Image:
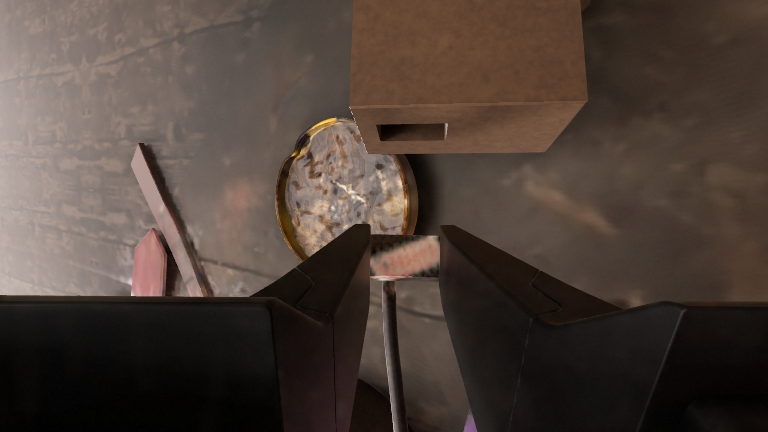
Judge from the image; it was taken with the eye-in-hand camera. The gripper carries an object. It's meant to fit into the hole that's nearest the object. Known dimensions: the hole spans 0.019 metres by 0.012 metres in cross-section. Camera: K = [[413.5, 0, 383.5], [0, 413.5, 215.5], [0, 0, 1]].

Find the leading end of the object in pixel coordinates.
(404, 238)
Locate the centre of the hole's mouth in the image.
(412, 132)
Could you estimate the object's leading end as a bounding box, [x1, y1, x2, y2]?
[367, 233, 439, 243]
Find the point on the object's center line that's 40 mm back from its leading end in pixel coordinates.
(399, 406)
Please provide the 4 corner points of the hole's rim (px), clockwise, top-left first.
(375, 124), (448, 123), (445, 140), (380, 141)
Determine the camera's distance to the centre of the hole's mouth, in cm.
11.7 cm
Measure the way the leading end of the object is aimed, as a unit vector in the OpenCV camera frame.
[0.04, -0.97, 0.26]
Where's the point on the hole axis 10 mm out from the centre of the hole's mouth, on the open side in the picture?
(411, 167)
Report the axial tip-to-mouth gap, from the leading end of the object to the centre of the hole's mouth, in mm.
30 mm
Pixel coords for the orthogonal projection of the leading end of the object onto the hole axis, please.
(411, 240)
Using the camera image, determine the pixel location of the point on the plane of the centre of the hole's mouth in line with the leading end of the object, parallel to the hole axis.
(405, 129)
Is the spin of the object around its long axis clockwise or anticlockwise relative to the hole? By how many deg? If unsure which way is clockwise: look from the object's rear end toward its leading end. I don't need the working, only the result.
0 deg
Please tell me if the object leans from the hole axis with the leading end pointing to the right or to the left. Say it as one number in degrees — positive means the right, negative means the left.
+1
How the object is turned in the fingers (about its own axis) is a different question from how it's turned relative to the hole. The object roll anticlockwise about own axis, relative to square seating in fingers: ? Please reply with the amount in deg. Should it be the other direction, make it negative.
+7
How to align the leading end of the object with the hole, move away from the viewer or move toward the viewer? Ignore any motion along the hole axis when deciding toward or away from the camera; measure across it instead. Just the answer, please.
Away
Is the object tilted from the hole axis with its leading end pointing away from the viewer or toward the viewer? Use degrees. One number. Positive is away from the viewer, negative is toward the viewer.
+4
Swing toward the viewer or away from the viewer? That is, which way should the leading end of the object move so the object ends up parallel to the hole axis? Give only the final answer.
Toward
